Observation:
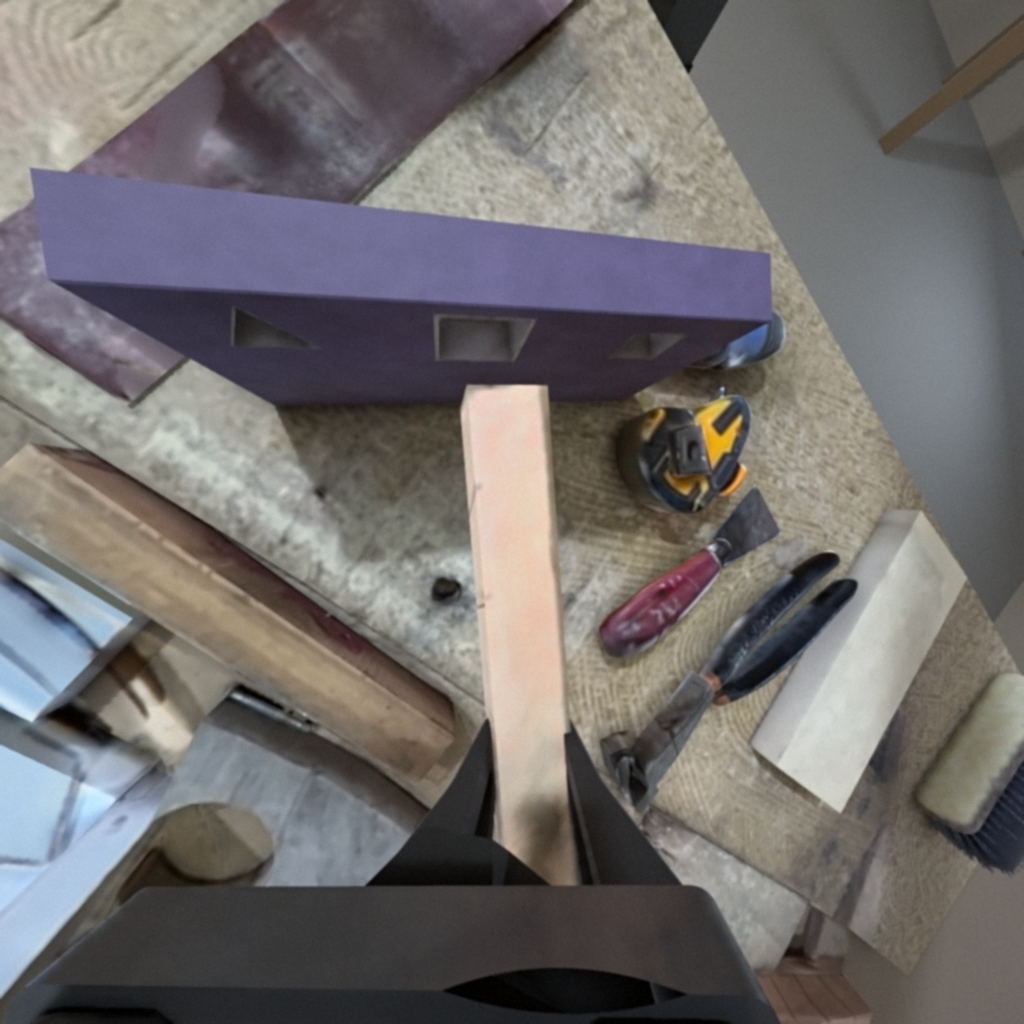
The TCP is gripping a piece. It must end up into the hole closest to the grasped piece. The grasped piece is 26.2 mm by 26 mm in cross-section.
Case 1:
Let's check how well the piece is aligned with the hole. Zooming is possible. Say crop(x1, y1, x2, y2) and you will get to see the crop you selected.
crop(260, 220, 850, 810)
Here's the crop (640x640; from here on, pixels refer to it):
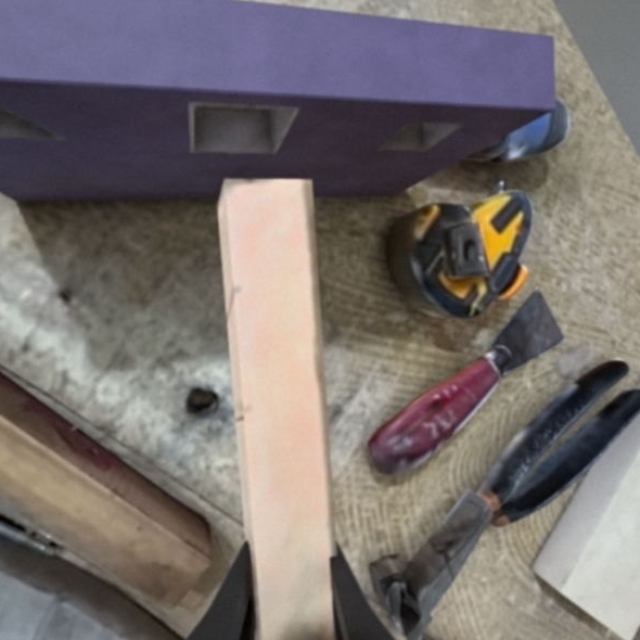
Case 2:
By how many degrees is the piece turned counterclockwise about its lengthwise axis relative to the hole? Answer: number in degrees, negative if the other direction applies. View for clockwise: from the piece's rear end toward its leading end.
-1
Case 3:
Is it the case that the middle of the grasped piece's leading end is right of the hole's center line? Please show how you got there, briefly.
Leading end at (260, 193), hole at (239, 132)
Gap along the axis ≈ 24.5 mm
Pushed straight in, it lands at (254, 116)
Its miss has a component of 16.2 px right
Scale that way ≈ 2.97 px/mm
Offset = 16.2 / 2.97 = 5.5 mm
So: Yes
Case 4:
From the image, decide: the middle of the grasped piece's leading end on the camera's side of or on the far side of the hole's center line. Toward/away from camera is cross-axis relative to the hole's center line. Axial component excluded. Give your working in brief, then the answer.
Leading end at (260, 193), hole at (239, 132)
Gap along the axis ≈ 24.5 mm
Pushed straight in, it lands at (254, 116)
Its miss has a component of 15.3 px towards the camera
Scale that way ≈ 1.52 px/mm
Offset = 15.3 / 1.52 = 10.1 mm
So: Camera's side
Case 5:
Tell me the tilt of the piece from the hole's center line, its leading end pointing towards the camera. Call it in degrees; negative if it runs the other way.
0
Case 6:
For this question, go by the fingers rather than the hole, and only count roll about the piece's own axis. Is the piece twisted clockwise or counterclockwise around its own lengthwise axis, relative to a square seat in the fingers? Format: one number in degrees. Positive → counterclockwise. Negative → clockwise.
-17
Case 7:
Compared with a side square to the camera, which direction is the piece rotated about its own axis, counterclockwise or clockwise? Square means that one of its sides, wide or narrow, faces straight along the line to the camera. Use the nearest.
Clockwise
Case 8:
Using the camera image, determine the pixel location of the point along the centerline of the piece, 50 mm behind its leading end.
(271, 345)
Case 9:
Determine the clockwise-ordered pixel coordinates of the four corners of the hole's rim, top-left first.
(193, 105), (294, 109), (272, 152), (194, 151)
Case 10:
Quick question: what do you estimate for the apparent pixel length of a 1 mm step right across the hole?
2.8
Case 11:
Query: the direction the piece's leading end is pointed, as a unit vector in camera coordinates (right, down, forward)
[-0.08, -1.00, -0.06]
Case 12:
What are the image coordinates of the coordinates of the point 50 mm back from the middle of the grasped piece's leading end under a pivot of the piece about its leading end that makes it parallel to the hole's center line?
(272, 344)
